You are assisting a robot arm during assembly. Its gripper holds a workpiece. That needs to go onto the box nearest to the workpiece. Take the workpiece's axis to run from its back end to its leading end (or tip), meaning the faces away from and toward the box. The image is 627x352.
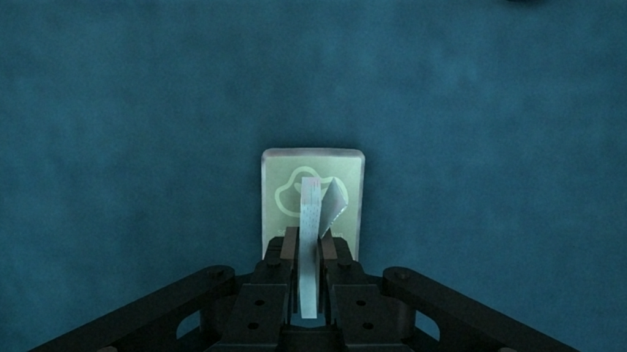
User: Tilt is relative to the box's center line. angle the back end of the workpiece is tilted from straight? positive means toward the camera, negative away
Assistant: -22.0°

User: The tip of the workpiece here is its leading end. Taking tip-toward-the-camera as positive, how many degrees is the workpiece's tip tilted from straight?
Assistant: 22.0 degrees

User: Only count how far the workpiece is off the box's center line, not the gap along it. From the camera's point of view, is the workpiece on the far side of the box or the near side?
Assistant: The far side

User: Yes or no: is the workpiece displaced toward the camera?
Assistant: No

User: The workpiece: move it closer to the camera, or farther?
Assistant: Closer
